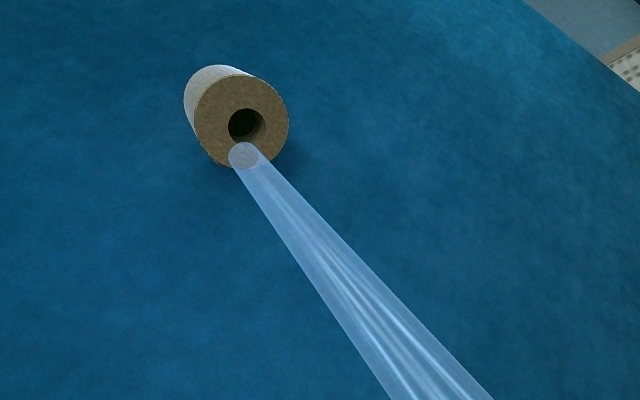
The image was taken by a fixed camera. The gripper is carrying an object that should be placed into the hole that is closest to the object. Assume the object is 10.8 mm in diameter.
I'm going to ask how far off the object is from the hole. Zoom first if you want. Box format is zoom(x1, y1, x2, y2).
zoom(160, 70, 340, 250)
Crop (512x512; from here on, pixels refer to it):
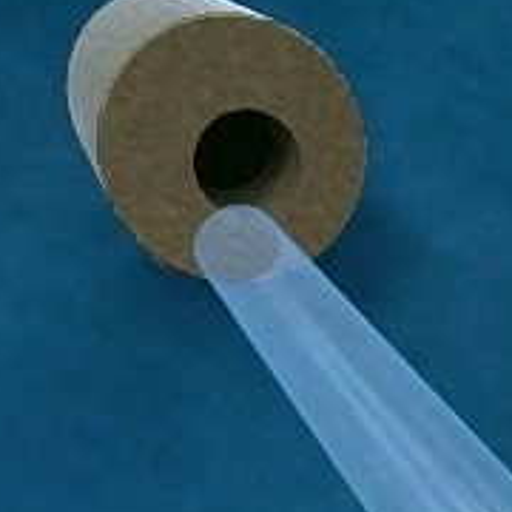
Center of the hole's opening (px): (250, 166)
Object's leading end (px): (238, 246)
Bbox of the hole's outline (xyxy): [193, 109, 301, 217]
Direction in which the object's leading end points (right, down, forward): [-0.58, -0.57, 0.58]
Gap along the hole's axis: 9.0 mm
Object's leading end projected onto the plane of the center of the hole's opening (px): (218, 219)
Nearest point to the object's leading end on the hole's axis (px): (274, 189)

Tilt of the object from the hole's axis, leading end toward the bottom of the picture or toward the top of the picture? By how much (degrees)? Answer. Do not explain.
Up, 2.7°

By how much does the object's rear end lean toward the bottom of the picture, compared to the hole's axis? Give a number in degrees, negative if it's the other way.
2.7

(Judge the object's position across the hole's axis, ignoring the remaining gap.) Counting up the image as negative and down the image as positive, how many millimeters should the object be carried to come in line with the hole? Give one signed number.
-6.1 mm

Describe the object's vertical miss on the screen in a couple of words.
Too far down

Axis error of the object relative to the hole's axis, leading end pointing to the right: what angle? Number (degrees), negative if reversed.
-1.6

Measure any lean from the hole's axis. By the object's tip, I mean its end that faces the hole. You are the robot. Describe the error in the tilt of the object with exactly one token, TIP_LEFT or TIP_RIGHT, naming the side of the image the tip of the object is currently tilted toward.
TIP_LEFT
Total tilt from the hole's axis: 3.1°
